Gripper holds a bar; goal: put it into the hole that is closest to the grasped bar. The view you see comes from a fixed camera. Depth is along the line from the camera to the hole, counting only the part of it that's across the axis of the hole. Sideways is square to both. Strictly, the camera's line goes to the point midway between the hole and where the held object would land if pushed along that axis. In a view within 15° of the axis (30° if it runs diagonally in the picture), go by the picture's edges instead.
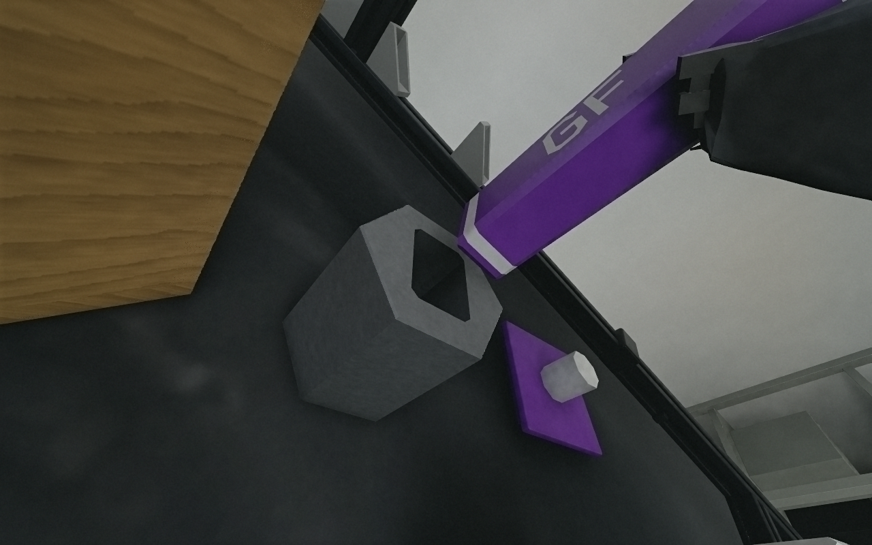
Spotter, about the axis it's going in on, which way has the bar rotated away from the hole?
Clockwise
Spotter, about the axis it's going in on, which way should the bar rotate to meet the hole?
Counterclockwise
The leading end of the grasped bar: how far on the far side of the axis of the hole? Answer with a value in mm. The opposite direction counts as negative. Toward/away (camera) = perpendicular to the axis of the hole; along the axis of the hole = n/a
0.2
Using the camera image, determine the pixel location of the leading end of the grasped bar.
(477, 242)
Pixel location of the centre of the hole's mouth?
(441, 272)
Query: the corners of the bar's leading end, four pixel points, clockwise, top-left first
(461, 205), (496, 239), (495, 285), (451, 246)
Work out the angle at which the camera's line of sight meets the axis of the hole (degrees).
59
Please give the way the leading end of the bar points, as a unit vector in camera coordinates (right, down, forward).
[-0.67, 0.53, 0.51]
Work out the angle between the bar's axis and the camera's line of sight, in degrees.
68
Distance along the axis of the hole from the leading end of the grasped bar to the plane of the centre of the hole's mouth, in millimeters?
12.5 mm
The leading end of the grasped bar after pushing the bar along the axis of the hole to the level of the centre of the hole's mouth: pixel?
(442, 272)
